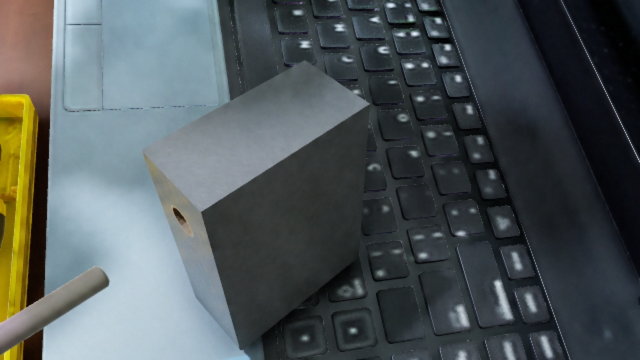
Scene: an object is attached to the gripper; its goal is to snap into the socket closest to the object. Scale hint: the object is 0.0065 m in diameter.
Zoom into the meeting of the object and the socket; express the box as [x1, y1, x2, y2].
[0, 120, 240, 360]
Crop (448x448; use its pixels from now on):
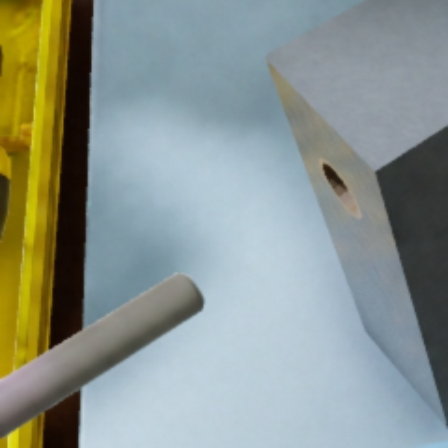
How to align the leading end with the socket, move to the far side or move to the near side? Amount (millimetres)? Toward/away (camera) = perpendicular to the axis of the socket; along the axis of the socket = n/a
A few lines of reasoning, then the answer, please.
Leading end at [196, 287], socket at [340, 188]
Gap along the axis ≈ 22.8 mm
Pushed straight in, it lands at [333, 200]
Its miss has a component of 12.0 px to the far side
Scale that way ≈ 1.39 px/mm
Offset = 12.0 / 1.39 = 8.6 mm
Answer: 8.6 mm to the near side
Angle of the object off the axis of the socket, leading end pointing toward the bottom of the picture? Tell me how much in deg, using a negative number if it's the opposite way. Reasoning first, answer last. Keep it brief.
Leading end at [196, 287]
20 mm back along its center line: [57, 373]
If it were straight, that would be at [59, 375]
The difference has a component of 1.9 px toward the top of the picture
At about 7.54 px/mm, that's 1.9 / 7.54 = 0.3 mm
Its back end leans asin(0.3 / 20) = 1° that way, so its leading end points toward the bottom of the picture
Answer: 1
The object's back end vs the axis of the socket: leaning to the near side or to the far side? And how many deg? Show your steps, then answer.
If it were straight, the object would be seen about 87° from end-on
It's seen about 82° from end-on
Its back end leans 87 - 82 = 5° to the near side, so its leading end points to the far side
Answer: 5° to the near side
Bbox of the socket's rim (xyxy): [322, 163, 357, 213]
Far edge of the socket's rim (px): [334, 192]
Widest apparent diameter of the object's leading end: 46 px
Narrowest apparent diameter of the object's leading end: 7 px
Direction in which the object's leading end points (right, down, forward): [0.71, -0.48, 0.51]
